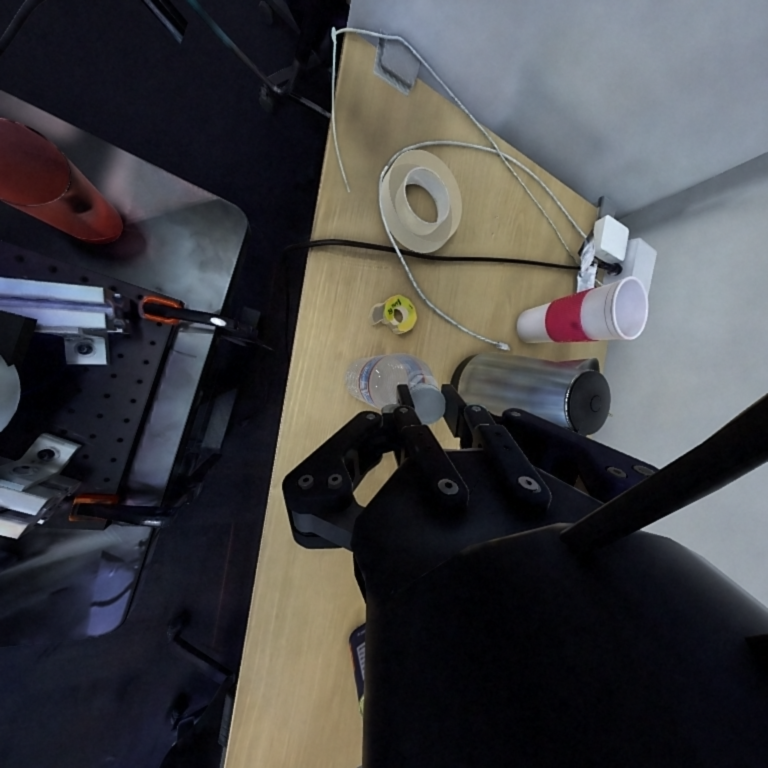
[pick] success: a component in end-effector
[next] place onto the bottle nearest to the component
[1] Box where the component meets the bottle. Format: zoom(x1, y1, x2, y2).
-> zoom(350, 360, 450, 460)
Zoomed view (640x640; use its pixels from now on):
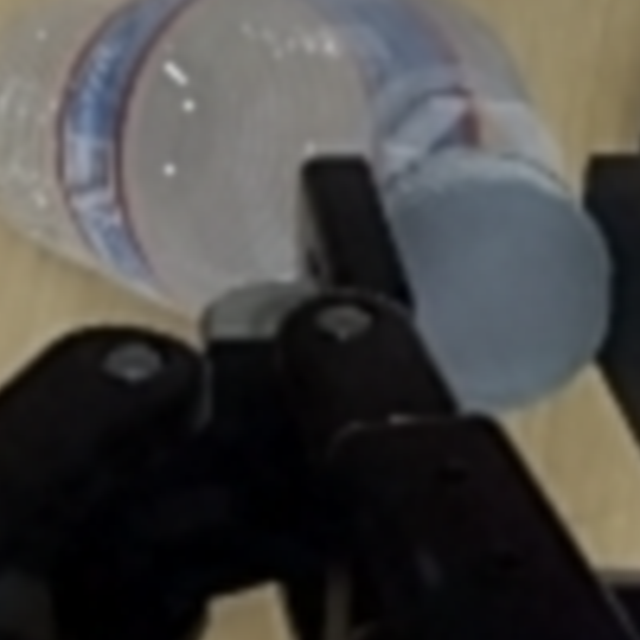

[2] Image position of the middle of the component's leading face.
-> (468, 266)

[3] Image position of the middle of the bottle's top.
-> (489, 185)

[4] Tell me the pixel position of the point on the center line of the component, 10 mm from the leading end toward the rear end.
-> (485, 292)

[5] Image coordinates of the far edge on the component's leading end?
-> (585, 299)

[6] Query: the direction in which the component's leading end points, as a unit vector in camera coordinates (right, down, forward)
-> [-0.03, -0.21, 0.98]

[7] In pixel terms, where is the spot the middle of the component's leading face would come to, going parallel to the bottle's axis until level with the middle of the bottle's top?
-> (404, 249)

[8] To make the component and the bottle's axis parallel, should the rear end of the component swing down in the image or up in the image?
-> up

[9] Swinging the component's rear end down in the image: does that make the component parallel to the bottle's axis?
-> no

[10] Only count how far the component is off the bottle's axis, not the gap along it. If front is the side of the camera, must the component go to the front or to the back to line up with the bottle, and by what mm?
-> To the back, 10 mm.

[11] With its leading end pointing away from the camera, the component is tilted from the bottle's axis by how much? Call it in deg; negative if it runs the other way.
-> 17
